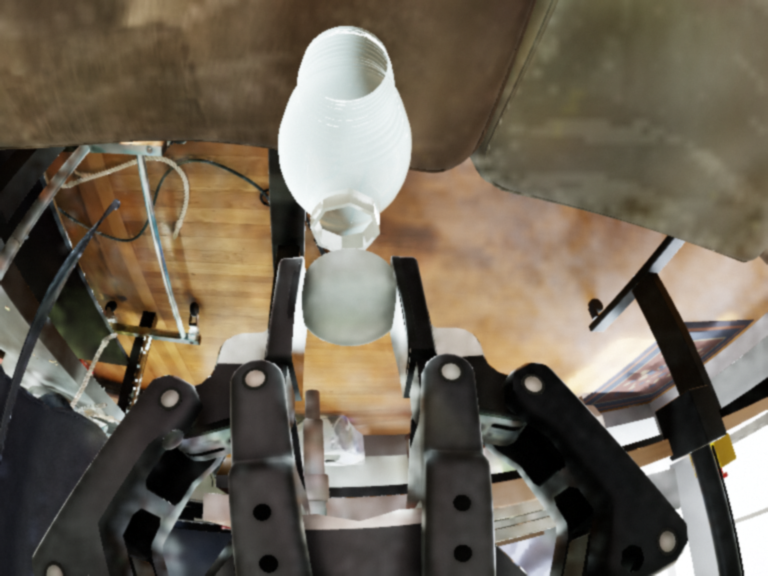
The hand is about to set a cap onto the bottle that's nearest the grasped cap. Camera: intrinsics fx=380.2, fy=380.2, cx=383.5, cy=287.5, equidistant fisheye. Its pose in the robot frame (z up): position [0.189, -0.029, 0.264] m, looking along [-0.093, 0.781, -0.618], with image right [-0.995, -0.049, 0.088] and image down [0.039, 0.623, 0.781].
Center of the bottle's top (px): (345, 230)
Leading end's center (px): (349, 288)
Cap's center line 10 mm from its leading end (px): (350, 309)
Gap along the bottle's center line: 24.5 mm
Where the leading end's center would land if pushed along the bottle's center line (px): (347, 233)
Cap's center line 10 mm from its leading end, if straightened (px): (350, 314)

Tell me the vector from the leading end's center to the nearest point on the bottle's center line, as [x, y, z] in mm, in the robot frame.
[0.8, -1.7, 0.0]

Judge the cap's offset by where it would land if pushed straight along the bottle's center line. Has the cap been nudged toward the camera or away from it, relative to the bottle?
Away from it

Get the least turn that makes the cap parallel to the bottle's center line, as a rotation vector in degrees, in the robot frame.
[-13, -1, 0]

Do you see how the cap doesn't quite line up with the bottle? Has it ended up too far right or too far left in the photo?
It's ended up too far right.

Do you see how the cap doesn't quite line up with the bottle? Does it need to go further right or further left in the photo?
It needs to go further left.

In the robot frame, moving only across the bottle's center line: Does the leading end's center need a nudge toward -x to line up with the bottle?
No

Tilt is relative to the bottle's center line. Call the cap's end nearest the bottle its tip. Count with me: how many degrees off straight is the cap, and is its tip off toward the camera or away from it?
13 degrees, away from the camera.
